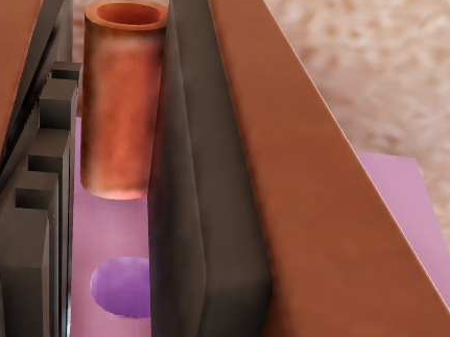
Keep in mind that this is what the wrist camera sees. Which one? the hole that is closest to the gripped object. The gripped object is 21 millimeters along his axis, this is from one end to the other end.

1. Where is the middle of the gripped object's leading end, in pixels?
[117, 179]
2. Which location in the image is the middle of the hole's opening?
[133, 285]
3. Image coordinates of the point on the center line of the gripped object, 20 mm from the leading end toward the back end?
[128, 19]
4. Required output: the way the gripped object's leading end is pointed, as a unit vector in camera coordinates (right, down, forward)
[-0.03, 0.83, 0.55]
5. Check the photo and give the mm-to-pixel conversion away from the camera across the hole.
6.8
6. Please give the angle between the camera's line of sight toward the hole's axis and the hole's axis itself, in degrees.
37 deg
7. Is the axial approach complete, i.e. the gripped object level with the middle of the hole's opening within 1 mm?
no
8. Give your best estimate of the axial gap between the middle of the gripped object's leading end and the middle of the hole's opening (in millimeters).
13 mm
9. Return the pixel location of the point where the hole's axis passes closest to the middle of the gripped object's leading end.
[141, 212]
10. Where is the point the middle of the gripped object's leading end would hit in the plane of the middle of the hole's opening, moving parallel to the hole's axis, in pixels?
[111, 252]
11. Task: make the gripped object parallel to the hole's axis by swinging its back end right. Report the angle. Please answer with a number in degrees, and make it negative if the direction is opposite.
0
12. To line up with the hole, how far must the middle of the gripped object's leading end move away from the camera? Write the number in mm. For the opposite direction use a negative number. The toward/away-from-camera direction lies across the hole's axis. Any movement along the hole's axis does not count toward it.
-5
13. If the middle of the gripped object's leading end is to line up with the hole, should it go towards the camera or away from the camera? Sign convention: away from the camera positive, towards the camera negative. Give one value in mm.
-5
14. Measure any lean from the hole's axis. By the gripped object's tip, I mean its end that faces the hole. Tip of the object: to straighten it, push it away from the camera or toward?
Away
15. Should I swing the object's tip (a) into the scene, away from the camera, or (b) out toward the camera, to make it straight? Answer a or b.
a
